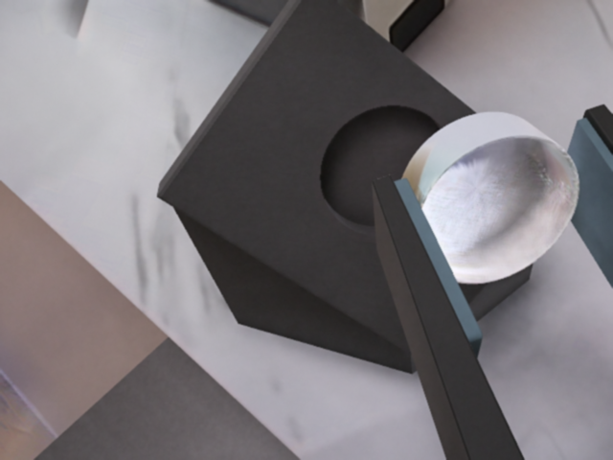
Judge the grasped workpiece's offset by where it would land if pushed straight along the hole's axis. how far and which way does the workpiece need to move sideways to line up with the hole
11.1 mm left

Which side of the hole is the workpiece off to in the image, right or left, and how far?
Right, 11.1 mm

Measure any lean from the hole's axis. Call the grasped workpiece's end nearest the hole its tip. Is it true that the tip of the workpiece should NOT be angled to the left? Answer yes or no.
yes

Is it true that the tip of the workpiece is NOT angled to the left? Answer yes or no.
no

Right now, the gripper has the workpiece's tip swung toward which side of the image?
Left

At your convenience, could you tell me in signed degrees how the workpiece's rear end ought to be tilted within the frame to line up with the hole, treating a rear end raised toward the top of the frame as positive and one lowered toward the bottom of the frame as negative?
+11°

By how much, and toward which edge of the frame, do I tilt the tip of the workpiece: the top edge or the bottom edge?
11° toward the bottom edge

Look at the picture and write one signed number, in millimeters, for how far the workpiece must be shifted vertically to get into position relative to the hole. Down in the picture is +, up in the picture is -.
+9.5 mm

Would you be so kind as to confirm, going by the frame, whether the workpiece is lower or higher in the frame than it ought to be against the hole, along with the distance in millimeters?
Higher, 9.5 mm
